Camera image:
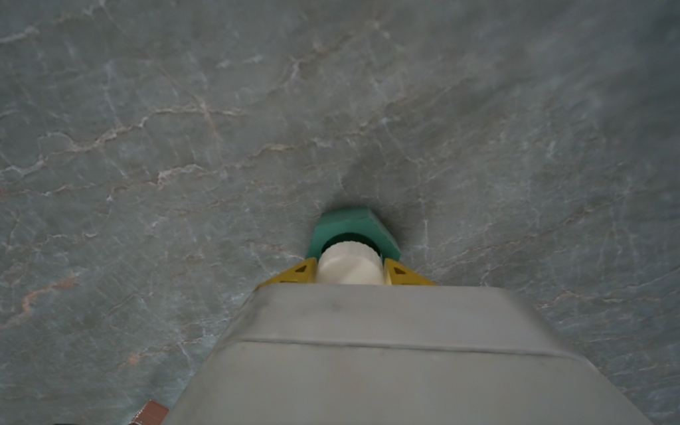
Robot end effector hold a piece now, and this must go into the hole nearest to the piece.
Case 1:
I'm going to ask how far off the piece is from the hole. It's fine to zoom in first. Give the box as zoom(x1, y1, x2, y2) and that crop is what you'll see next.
zoom(320, 220, 440, 340)
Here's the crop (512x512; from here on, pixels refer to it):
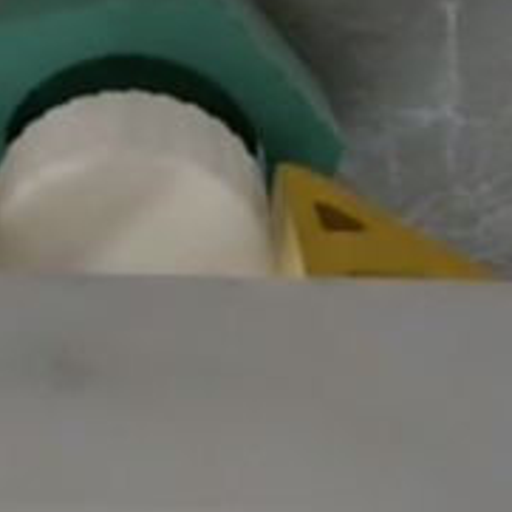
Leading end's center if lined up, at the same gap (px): [128, 201]
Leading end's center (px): [128, 212]
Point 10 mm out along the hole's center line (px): [127, 213]
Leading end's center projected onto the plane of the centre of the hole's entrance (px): [129, 188]
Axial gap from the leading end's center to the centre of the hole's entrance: 7 mm
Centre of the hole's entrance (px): [129, 178]

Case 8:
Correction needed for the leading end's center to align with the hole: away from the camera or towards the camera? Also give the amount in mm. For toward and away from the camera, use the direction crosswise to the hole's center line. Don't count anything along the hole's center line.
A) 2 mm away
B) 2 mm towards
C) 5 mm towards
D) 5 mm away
B

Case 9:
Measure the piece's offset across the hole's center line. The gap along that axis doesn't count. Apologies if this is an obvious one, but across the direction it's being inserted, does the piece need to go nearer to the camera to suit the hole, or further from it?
nearer

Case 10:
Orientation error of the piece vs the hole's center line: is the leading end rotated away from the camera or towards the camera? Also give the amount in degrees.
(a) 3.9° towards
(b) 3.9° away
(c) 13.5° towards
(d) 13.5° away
a
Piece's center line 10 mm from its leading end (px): [127, 255]
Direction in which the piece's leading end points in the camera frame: [0.05, -0.36, 0.93]
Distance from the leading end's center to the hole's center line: 2 mm
